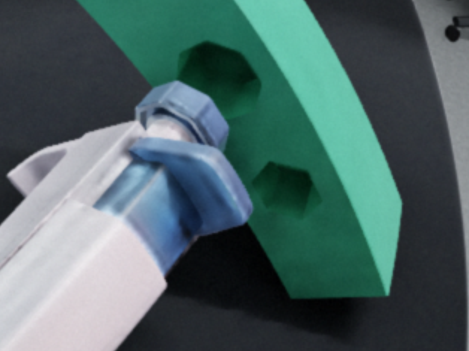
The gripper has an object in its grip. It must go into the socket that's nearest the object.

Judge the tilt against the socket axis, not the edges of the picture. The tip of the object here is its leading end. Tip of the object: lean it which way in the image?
Left
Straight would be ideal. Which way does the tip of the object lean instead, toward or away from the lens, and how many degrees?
Toward the lens, 8°
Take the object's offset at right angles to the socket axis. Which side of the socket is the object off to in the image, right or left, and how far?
Left, 1.9 mm
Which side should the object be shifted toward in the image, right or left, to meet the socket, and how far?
Right, 1.9 mm
